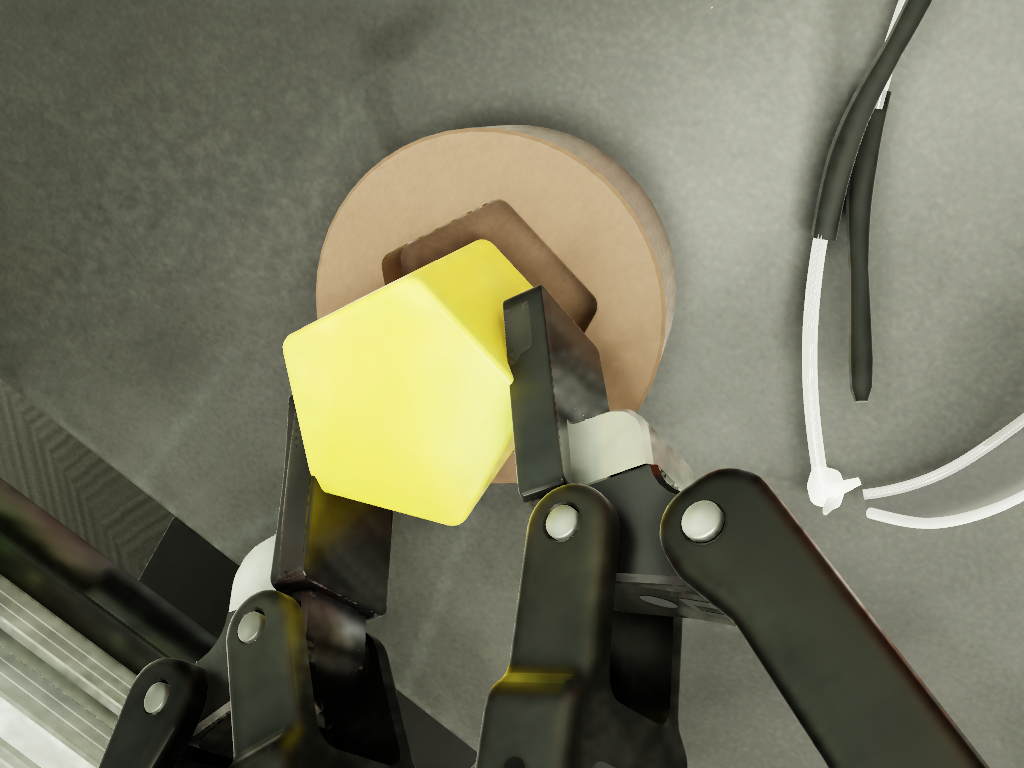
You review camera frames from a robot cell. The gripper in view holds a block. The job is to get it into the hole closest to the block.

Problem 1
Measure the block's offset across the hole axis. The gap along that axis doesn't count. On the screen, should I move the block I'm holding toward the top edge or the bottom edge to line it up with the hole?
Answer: top
